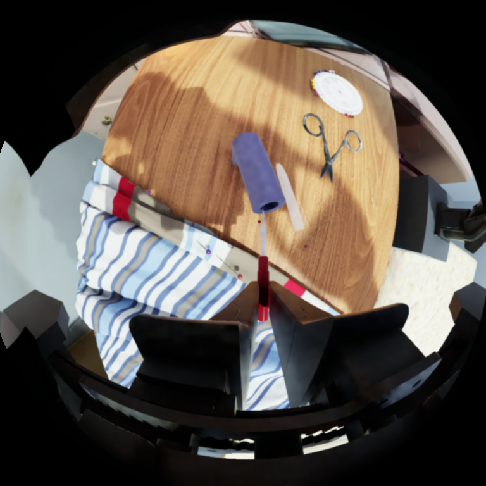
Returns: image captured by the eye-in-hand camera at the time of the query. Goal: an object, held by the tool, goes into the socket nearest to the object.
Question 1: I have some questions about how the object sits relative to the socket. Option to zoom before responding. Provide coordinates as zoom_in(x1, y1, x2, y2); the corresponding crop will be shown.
zoom_in(220, 180, 320, 280)
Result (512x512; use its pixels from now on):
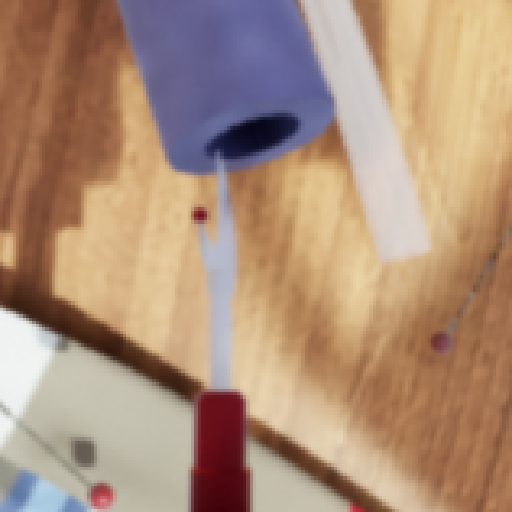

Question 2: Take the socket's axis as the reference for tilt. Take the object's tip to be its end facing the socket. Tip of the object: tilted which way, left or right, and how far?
16° to the right

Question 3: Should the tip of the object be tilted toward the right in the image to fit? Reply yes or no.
no

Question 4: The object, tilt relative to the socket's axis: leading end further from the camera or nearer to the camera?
Nearer

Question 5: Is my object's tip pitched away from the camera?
No.

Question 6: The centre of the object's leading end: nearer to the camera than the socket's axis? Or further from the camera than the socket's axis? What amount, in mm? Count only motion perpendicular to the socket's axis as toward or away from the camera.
Nearer, 1.1 mm

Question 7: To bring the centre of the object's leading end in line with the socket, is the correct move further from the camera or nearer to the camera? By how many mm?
Further, 1.1 mm

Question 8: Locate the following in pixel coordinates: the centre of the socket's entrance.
(252, 137)

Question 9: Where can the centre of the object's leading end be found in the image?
(218, 151)

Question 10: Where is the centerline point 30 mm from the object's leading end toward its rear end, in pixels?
(222, 410)

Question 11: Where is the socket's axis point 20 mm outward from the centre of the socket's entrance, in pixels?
(304, 298)

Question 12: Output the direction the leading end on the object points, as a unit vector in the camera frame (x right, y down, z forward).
[-0.01, -1.00, 0.01]

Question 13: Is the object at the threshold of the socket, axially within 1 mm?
Yes

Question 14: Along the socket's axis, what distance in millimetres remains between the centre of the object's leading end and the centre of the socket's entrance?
0.7 mm

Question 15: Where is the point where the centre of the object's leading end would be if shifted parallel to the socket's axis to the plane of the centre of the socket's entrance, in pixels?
(217, 145)

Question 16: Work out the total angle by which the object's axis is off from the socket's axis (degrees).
18°
